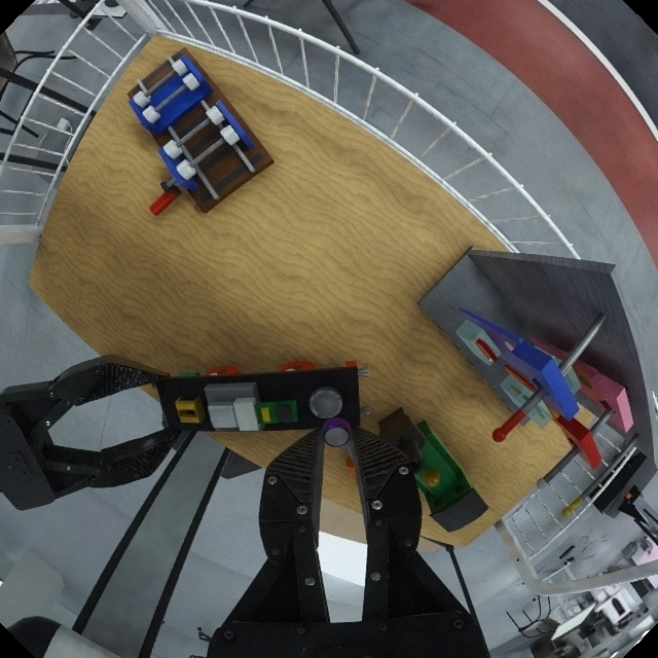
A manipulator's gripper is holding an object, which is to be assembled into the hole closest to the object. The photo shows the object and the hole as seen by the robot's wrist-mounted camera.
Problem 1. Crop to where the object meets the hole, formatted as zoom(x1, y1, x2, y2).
zoom(270, 370, 380, 480)
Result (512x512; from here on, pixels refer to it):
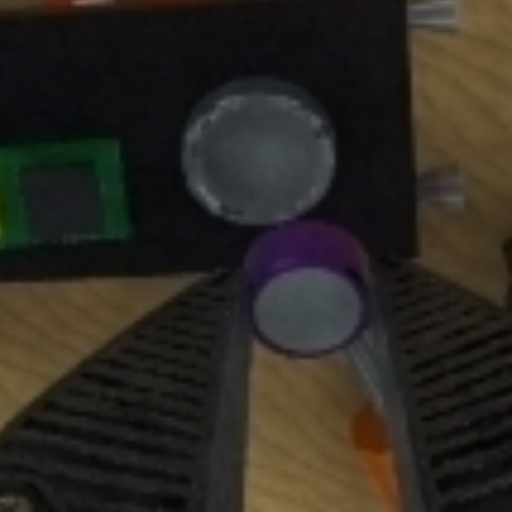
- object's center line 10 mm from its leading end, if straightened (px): [308, 309]
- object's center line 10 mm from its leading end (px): [307, 311]
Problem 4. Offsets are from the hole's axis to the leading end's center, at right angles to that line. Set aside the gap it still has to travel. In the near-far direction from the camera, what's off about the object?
It's too far from the camera.
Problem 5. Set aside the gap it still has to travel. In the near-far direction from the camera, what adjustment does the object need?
Move it nearer the camera.
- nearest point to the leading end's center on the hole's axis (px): [258, 216]
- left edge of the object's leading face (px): [243, 271]
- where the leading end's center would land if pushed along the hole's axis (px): [302, 213]
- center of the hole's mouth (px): [258, 161]
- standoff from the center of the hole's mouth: 15.7 mm
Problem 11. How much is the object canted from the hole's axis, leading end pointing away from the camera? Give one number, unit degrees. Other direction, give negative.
-1
